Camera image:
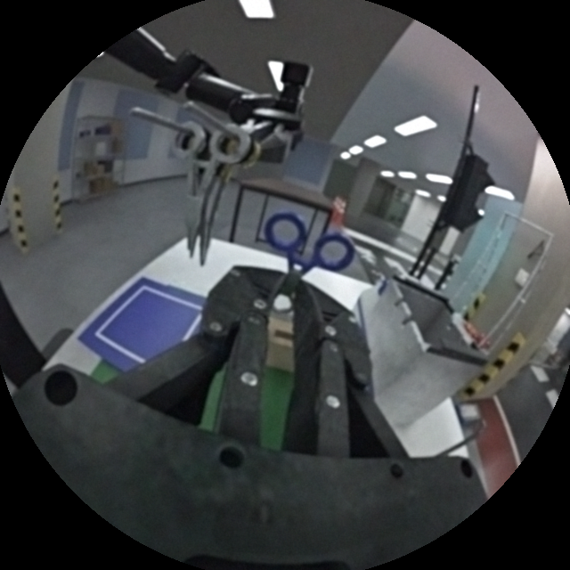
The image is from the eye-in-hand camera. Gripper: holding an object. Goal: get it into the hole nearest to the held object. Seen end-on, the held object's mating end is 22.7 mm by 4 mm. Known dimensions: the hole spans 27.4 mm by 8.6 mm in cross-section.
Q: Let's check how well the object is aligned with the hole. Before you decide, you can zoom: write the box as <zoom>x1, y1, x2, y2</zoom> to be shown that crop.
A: <zoom>200, 210, 380, 390</zoom>
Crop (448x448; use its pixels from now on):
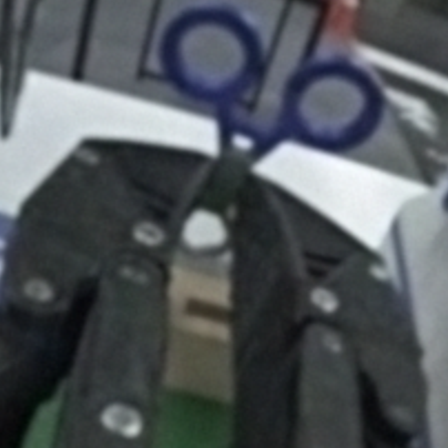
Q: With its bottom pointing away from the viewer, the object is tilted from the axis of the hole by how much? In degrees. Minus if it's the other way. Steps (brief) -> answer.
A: Bottom at x=189, y=254
50 mm back along its center line: x=246, y=136
If it were straight, that would be at x=231, y=123
The difference has a component of 5.8 px toward the viewer
At about 1.5 px/mm, that's 5.8 / 1.5 = 3.9 mm
Its upper end leans asin(3.9 / 50) = 4° that way, so its bottom points away from the viewer
Answer: 4
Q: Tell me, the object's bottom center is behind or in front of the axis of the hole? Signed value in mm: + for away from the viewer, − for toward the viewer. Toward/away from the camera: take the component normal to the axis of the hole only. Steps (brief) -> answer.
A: Bottom at x=189, y=254, hole at x=224, y=315
Gap along the axis ≈ 13.5 mm
Pushed straight in, it lands at x=180, y=282
Its miss has a component of 15.4 px away from the viewer
Scale that way ≈ 2.0 px/mm
Offset = 15.4 / 2.0 = 7.7 mm
Answer: 7.7
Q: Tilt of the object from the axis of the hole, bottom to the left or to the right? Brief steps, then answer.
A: Bottom at x=189, y=254
50 mm back along its center line: x=246, y=136
If it were straight, that would be at x=231, y=123
The difference has a component of 18.3 px to the right
At about 3.59 px/mm, that's 18.3 / 3.59 = 5.1 mm
Its upper end leans asin(5.1 / 50) = 6° that way, so its bottom points to the left
Answer: left
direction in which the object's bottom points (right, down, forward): [-0.34, 0.73, 0.59]
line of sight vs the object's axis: 46 deg
